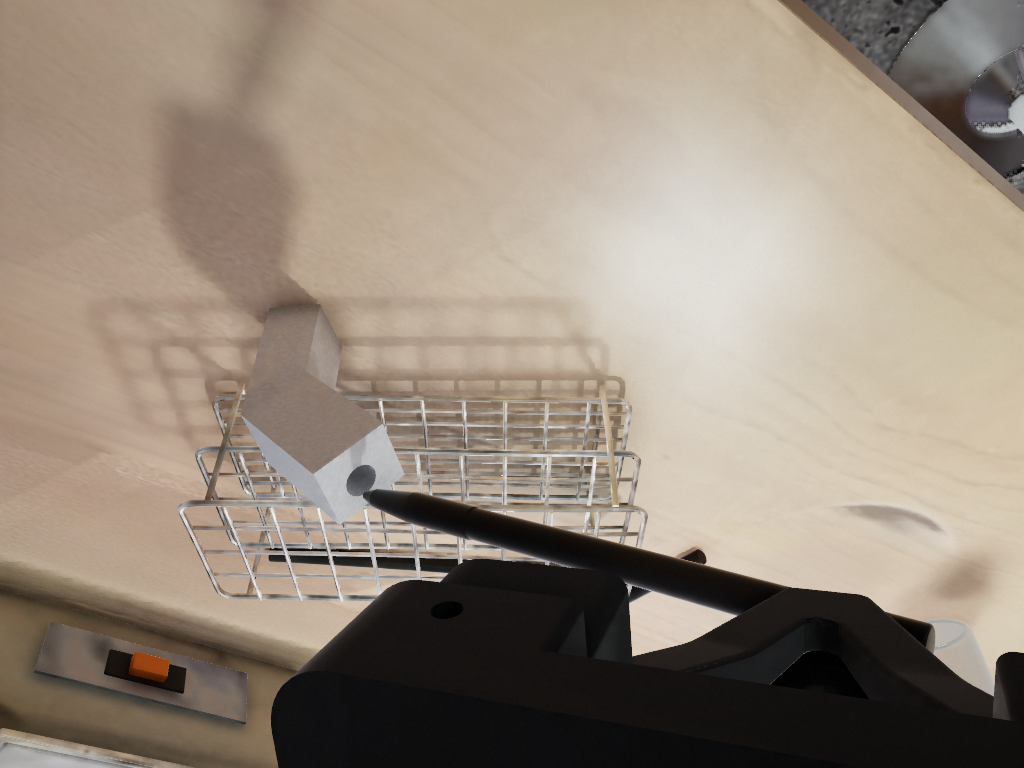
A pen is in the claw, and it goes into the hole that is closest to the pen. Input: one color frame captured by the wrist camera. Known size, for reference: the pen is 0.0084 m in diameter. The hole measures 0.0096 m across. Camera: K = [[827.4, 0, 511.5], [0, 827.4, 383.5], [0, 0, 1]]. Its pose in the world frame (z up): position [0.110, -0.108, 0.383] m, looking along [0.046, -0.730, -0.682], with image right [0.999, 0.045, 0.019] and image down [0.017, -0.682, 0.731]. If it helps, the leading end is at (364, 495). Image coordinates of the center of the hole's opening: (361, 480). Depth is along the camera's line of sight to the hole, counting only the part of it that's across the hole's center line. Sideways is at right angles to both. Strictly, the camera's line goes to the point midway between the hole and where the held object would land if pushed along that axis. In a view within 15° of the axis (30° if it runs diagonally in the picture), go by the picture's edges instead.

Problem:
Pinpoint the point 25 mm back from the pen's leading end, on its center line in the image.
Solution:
(428, 512)
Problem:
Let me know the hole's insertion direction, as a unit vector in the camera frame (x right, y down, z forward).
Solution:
[-0.66, -0.34, 0.67]
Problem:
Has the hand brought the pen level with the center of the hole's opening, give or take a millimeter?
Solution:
No
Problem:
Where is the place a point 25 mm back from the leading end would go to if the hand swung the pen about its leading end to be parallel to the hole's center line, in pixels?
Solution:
(417, 536)
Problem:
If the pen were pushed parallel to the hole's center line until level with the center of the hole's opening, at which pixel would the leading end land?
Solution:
(356, 488)
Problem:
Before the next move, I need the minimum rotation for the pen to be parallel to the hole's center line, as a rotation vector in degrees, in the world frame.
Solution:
[10, -11, -4]
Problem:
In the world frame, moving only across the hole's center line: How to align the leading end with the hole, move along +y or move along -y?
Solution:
+y
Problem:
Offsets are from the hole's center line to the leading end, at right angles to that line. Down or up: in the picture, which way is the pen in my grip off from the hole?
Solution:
down
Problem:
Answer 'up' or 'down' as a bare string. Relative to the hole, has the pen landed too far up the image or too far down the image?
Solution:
down
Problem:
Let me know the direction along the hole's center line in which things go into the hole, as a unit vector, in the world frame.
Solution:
[-0.63, -0.29, -0.72]
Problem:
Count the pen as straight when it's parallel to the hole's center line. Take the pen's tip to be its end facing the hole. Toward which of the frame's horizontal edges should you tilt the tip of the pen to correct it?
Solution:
Toward the top edge
